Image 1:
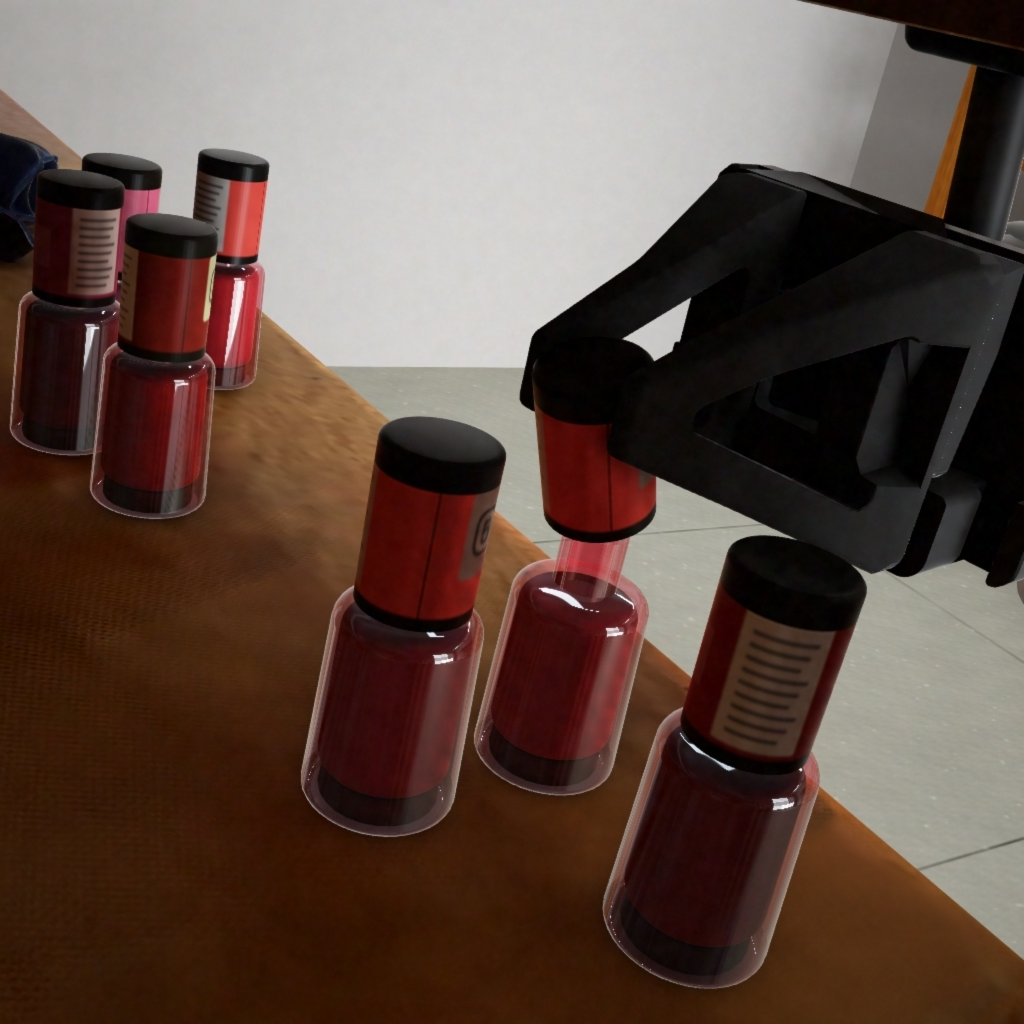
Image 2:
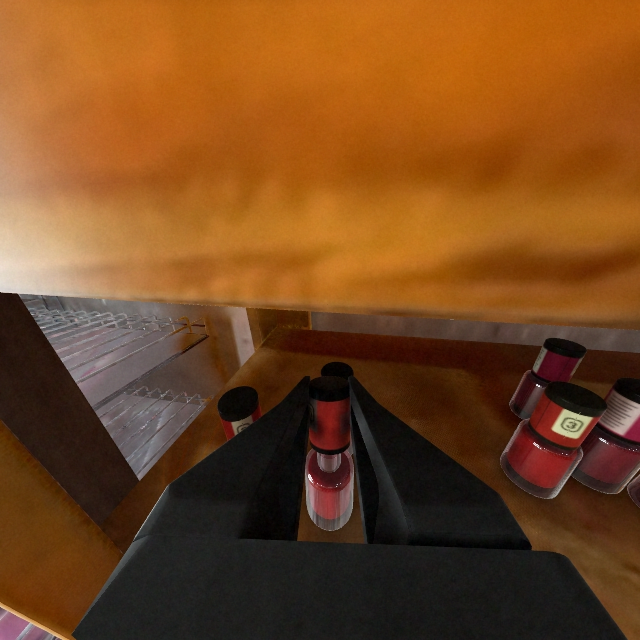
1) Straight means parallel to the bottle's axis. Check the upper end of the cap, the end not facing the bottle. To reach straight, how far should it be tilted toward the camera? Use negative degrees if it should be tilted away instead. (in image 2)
21°
